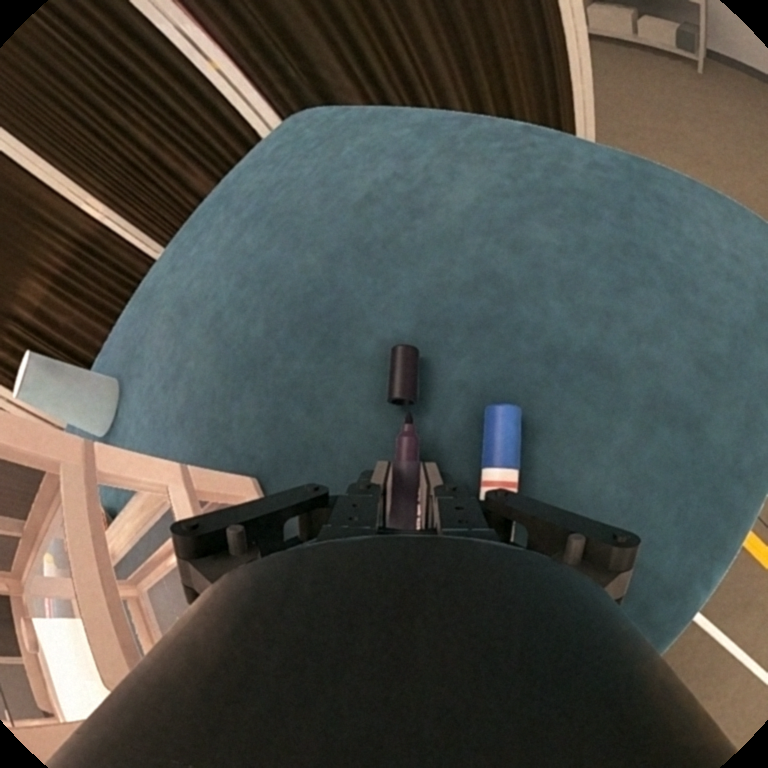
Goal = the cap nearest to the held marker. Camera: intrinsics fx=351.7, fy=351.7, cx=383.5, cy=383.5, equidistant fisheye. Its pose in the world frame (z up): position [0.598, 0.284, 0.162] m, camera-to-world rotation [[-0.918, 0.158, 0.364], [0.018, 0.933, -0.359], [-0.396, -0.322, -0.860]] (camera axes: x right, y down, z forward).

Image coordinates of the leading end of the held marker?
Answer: (409, 412)
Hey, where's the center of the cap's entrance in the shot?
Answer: (402, 402)
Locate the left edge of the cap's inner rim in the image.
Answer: (391, 401)
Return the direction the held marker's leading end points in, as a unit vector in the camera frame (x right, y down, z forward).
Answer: [0.06, -0.96, 0.27]
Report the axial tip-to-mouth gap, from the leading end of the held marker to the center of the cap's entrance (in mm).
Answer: 8.4
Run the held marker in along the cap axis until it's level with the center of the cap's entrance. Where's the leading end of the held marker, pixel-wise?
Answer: (409, 397)
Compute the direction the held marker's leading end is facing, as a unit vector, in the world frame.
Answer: [-0.11, -0.99, 0.05]
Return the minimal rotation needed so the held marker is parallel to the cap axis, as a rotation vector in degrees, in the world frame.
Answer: [3, 0, 1]
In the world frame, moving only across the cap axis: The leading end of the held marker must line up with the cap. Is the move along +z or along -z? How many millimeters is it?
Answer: 8.7 mm -z
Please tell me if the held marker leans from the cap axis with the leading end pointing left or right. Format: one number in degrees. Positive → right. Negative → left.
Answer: 0
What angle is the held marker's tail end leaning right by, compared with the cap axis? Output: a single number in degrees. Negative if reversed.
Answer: 0
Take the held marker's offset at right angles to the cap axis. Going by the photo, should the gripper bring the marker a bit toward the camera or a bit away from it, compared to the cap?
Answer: A bit away from the camera, 10.8 mm.
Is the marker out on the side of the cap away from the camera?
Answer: No
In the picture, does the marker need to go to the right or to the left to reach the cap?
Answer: It needs to go to the left.
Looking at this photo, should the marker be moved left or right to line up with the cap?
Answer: It should be moved left.
